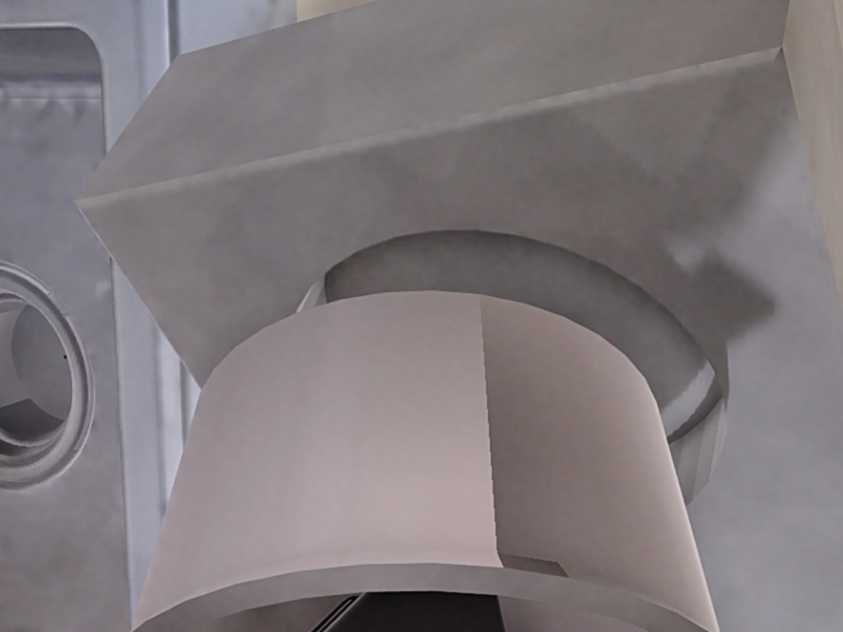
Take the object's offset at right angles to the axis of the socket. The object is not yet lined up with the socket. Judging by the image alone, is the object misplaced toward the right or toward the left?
Toward the left
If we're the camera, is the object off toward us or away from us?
toward us
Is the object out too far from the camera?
No
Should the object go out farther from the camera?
Yes
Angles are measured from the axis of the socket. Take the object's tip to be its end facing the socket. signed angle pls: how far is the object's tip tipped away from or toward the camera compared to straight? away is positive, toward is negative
-4°
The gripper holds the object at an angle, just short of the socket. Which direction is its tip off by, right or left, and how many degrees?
Left, 16 degrees
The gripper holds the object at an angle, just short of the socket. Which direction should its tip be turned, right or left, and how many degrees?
Right, 16 degrees
